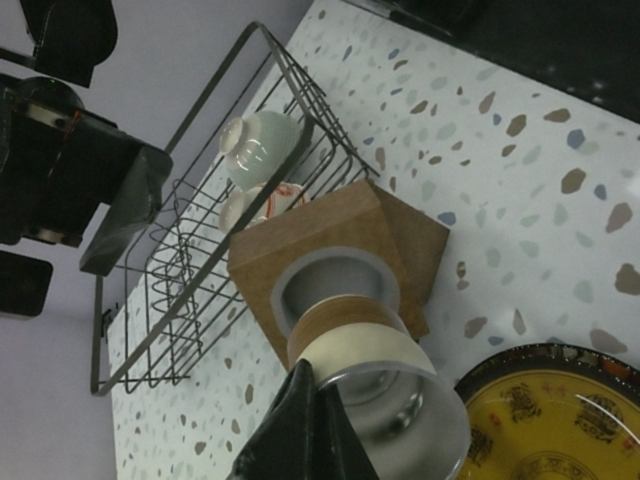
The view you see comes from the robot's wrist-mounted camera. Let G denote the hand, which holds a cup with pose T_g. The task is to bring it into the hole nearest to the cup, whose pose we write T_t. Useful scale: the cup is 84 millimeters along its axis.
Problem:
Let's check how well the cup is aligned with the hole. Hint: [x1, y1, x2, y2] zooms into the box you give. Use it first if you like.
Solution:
[150, 160, 470, 480]
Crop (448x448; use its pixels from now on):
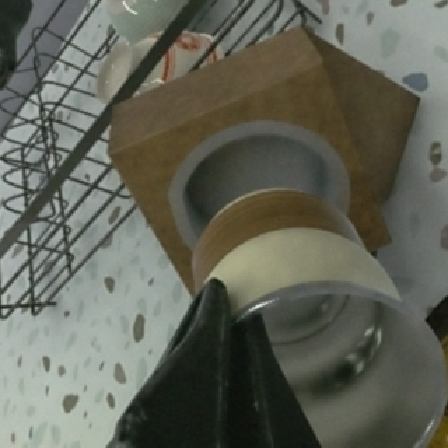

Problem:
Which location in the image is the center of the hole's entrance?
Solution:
(260, 204)

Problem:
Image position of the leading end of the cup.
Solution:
(274, 258)

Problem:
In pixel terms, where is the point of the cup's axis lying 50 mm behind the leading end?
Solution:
(297, 332)

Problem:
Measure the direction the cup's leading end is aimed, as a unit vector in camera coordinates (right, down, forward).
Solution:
[-0.10, -0.29, 0.95]

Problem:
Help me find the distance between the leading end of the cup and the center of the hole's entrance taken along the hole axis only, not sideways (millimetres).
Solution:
31 mm

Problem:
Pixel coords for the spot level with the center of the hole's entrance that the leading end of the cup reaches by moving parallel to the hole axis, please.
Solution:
(262, 216)

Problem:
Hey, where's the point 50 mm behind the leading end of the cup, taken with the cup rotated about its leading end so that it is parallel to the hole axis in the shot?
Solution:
(298, 348)

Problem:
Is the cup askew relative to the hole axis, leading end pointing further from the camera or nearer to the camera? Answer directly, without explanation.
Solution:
Further

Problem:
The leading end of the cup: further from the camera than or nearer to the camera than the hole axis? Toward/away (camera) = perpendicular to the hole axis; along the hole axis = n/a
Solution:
Further

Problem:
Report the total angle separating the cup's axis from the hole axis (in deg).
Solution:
8°
